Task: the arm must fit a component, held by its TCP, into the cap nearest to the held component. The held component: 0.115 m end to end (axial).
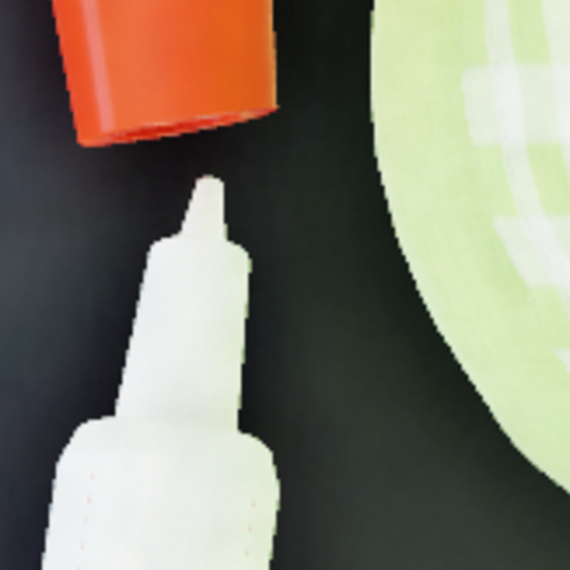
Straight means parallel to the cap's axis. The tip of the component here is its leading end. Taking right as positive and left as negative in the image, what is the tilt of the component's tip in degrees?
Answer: 14°
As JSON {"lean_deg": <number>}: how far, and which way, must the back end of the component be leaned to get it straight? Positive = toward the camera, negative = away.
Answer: {"lean_deg": -19}
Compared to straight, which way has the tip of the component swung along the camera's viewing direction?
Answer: Away from the camera
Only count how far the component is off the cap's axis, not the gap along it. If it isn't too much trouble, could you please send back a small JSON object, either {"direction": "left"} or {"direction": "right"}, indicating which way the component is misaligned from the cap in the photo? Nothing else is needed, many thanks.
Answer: {"direction": "right"}
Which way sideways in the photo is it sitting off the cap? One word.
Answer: right
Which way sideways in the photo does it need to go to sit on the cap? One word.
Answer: left
